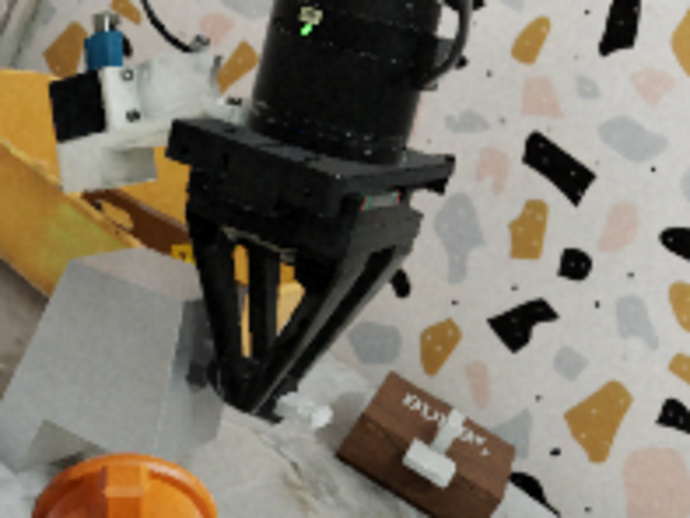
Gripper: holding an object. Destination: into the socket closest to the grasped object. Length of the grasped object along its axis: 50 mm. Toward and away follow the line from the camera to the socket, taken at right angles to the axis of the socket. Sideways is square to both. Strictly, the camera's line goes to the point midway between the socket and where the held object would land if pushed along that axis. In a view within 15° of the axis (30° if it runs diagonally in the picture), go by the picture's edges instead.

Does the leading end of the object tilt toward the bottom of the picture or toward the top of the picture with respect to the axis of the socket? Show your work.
Leading end at (211, 369)
50 mm back along its center line: (325, 420)
If it were straight, that would be at (327, 414)
The difference has a component of 6.3 px toward the bottom of the picture
At about 2.82 px/mm, that's 6.3 / 2.82 = 2.2 mm
Its rear end leans asin(2.2 / 50) = 3° that way, so its leading end points toward the top of the picture
Answer: Up
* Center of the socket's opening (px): (203, 366)
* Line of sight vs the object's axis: 64°
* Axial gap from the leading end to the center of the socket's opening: 1.3 mm
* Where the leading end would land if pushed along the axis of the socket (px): (208, 368)
